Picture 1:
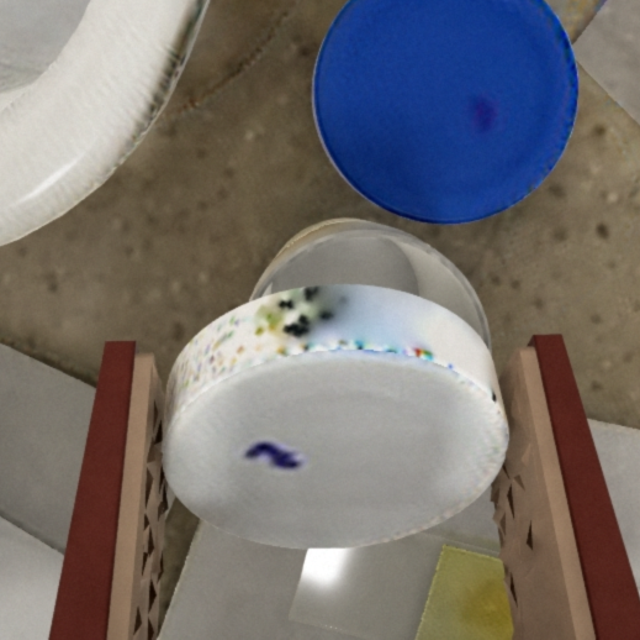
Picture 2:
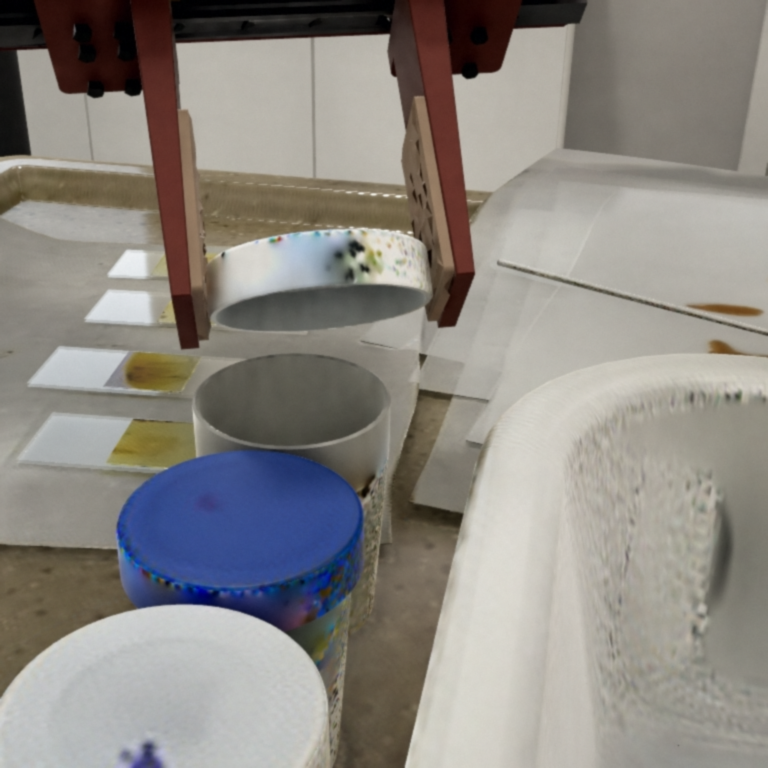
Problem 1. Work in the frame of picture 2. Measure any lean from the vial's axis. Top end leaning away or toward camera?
away

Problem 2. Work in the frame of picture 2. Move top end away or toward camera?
toward

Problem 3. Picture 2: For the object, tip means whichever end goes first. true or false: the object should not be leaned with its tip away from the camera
false

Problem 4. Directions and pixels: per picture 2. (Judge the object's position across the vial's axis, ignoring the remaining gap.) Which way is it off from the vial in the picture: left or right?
Right

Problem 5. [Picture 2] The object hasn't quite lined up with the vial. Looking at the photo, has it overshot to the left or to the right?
It has overshot to the right.

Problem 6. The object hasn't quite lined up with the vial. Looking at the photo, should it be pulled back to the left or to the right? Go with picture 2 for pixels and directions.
It should be pulled back to the left.

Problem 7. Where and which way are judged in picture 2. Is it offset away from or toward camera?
Away

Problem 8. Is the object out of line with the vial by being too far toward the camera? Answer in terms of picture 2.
No

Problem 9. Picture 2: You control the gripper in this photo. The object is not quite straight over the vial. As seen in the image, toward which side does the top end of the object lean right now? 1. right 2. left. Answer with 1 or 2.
2
